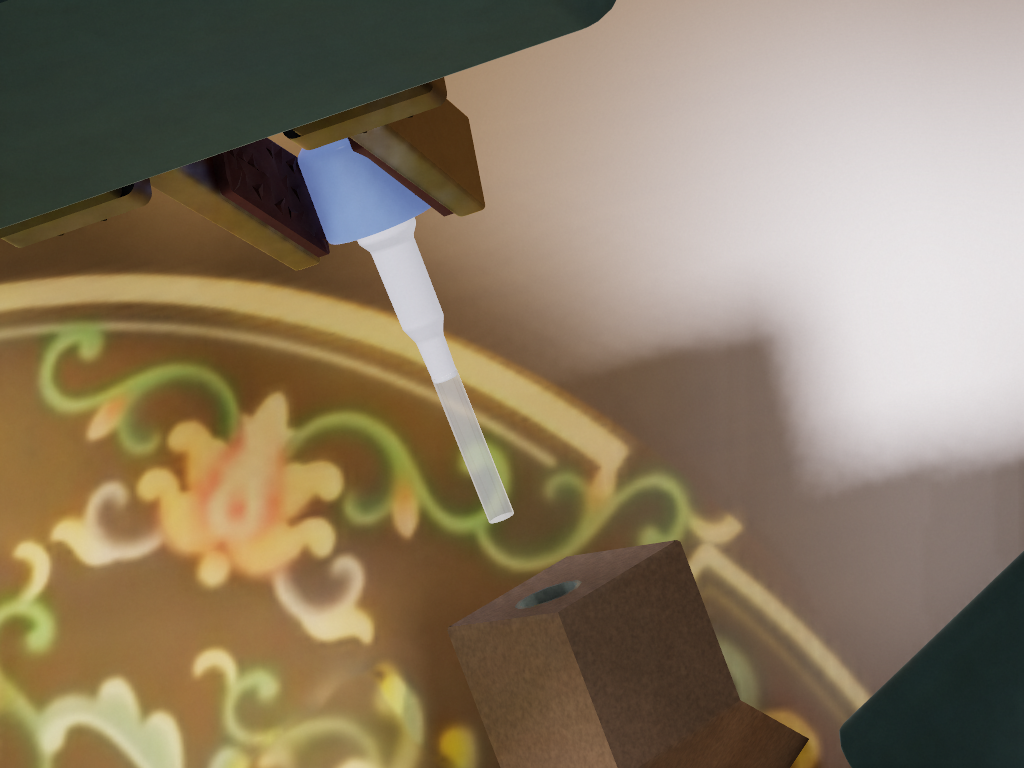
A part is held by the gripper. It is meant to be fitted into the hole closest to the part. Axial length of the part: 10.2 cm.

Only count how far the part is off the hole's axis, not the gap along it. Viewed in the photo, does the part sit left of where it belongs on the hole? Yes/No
Yes
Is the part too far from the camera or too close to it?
Too far from the camera, by 8.8 mm.
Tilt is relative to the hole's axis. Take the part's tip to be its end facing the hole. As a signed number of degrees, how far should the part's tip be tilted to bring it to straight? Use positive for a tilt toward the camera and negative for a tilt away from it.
+2°
